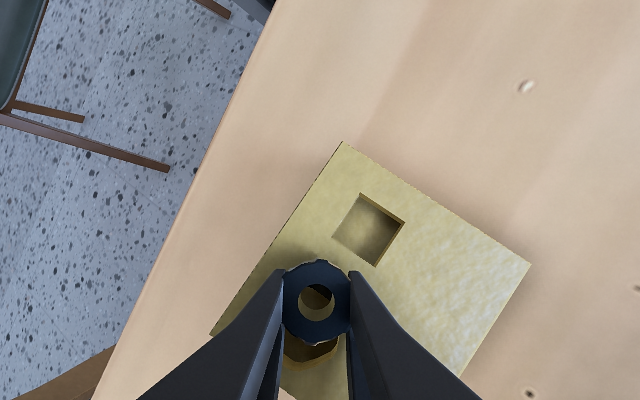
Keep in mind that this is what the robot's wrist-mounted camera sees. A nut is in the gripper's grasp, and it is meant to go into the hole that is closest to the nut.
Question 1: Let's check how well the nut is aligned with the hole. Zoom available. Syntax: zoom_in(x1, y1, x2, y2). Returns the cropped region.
zoom_in(210, 170, 440, 400)
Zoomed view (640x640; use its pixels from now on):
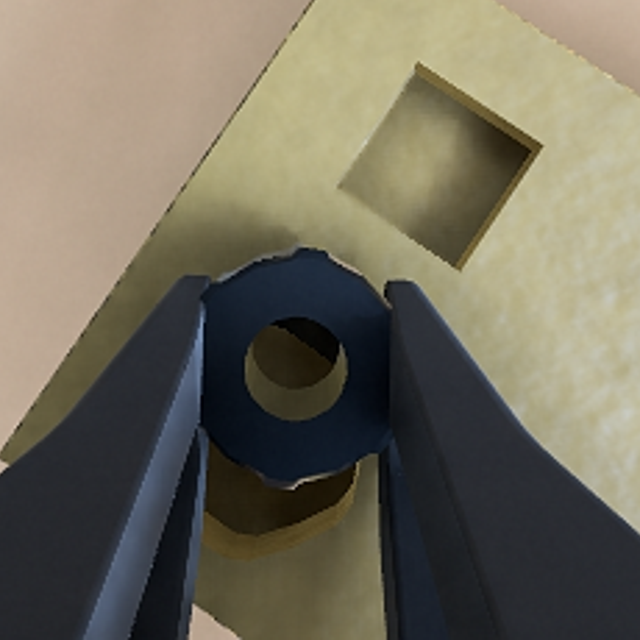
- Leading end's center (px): [295, 343]
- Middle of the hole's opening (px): [253, 441]
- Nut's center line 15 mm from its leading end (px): [295, 367]
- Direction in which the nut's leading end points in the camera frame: [-0.01, 0.08, 1.00]
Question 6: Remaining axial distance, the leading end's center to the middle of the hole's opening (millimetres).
Can't tell exactly from nearly end-on: probably 0 to 5 mm. A look from the side would help.
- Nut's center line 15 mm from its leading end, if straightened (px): [285, 361]
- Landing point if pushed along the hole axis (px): [297, 341]
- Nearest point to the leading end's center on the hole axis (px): [251, 445]
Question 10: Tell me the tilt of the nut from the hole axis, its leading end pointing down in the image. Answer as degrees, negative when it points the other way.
-2
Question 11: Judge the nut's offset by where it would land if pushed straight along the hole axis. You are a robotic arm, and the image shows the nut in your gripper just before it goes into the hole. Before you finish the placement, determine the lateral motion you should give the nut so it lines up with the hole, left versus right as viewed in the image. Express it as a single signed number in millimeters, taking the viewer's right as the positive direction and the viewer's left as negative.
-5 mm
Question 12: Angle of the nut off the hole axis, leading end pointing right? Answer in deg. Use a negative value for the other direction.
-4
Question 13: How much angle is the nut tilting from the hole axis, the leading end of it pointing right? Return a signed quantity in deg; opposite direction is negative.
-4
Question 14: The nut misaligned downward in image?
No
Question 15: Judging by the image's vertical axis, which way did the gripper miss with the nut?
Up
